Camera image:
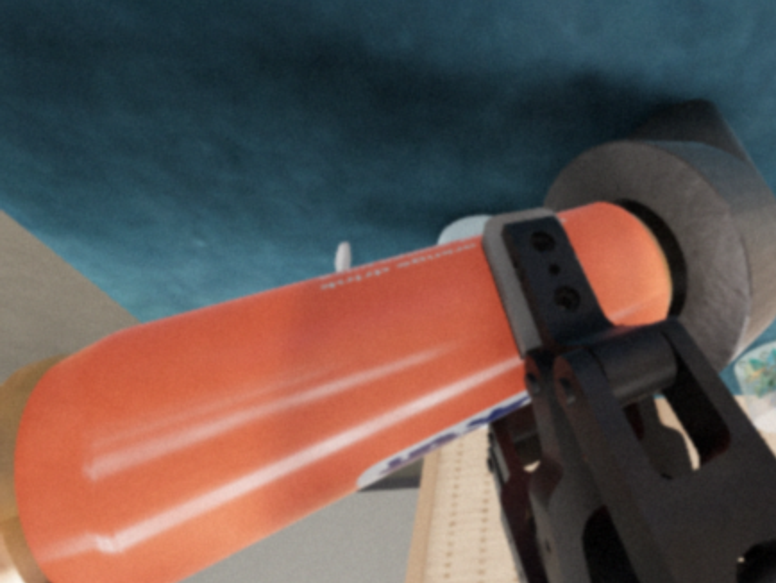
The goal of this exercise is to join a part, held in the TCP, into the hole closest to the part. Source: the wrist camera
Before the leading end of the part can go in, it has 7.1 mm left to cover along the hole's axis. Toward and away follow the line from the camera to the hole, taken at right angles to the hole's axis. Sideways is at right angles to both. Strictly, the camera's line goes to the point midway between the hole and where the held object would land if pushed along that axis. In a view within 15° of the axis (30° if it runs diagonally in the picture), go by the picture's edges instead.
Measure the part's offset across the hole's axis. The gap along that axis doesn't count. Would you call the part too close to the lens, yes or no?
Yes
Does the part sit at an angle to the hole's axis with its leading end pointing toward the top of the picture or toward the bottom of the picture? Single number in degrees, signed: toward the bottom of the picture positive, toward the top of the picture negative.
-0.6
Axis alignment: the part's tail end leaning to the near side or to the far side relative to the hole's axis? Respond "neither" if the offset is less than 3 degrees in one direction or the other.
Far side
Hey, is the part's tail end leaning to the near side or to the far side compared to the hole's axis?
Far side
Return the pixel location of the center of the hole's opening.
[621, 269]
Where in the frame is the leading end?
[628, 267]
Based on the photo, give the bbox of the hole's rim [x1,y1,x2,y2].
[568, 197, 687, 340]
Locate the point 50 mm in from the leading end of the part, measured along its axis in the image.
[508, 313]
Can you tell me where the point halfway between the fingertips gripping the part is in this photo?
[504, 280]
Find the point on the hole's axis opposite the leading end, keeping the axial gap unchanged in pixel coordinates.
[610, 273]
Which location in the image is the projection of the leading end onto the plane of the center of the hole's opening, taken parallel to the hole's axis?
[638, 263]
